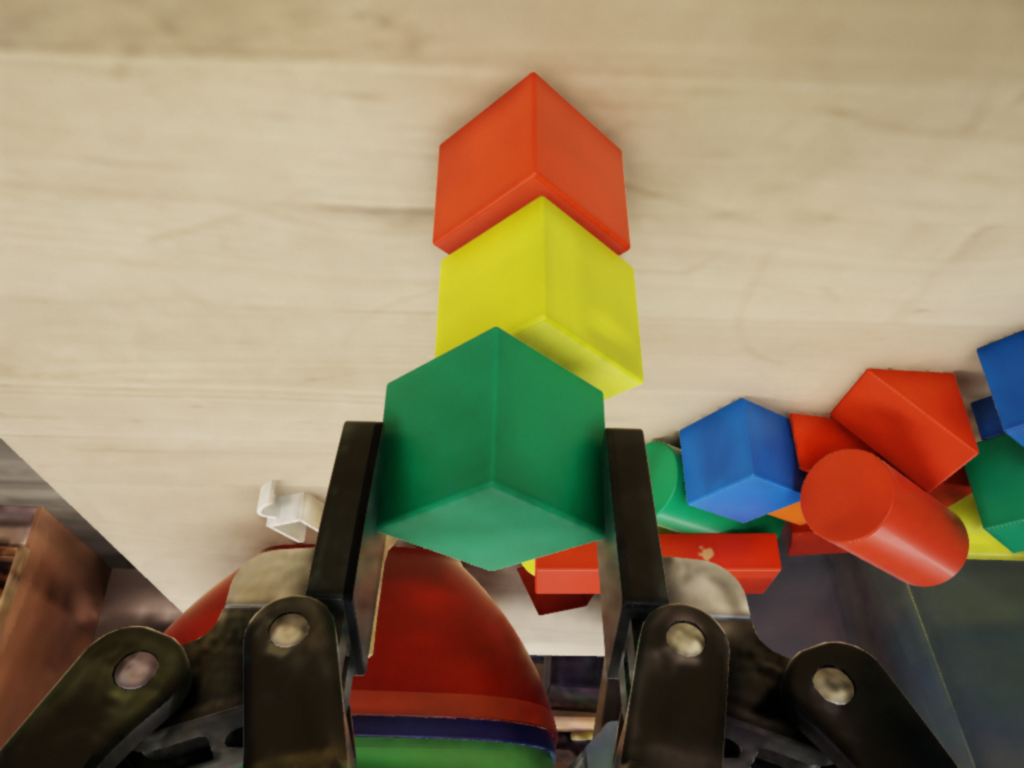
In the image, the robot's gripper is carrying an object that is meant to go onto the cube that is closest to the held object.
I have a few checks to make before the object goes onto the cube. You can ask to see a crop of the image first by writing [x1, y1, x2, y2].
[170, 120, 740, 690]
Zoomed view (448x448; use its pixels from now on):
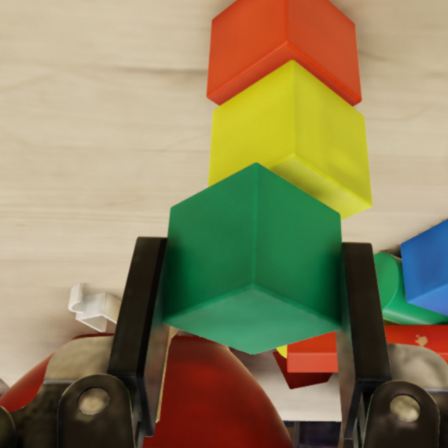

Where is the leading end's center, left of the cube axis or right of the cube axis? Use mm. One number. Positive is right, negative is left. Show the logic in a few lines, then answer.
Leading end at x=255, y=209, cube at x=290, y=205
Gap along the axis ≈ 3.0 mm
Pushed straight on, it lands at x=256, y=198
Its miss has a component of 34.3 px left
Scale that way ≈ 4.11 px/mm
Offset = 34.3 / 4.11 = 8.3 mm
So: -8.3

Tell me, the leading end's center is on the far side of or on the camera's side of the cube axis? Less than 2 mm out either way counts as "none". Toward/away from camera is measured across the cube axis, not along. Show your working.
Leading end at x=255, y=209, cube at x=290, y=205
Gap along the axis ≈ 3.0 mm
Pushed straight on, it lands at x=256, y=198
Its miss has a component of 6.0 px towards the camera
Scale that way ≈ 2.18 px/mm
Offset = 6.0 / 2.18 = 2.8 mm
So: camera's side

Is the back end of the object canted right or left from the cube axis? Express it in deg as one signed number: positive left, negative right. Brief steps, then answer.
Leading end at x=255, y=209
20 mm back along its center line: x=253, y=286
If it were straight, that would be at x=254, y=286
The difference has a component of 0.6 px left
At about 4.48 px/mm, that's 0.6 / 4.48 = 0.1 mm
Its back end leans asin(0.1 / 20) = 0° that way
So: 0

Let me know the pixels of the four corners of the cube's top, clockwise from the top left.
x=204, y=201, x=294, y=154, x=374, y=208, x=287, y=245

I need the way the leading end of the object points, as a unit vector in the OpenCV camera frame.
[0.01, -0.86, 0.52]

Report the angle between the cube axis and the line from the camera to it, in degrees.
58°

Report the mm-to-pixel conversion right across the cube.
4.1
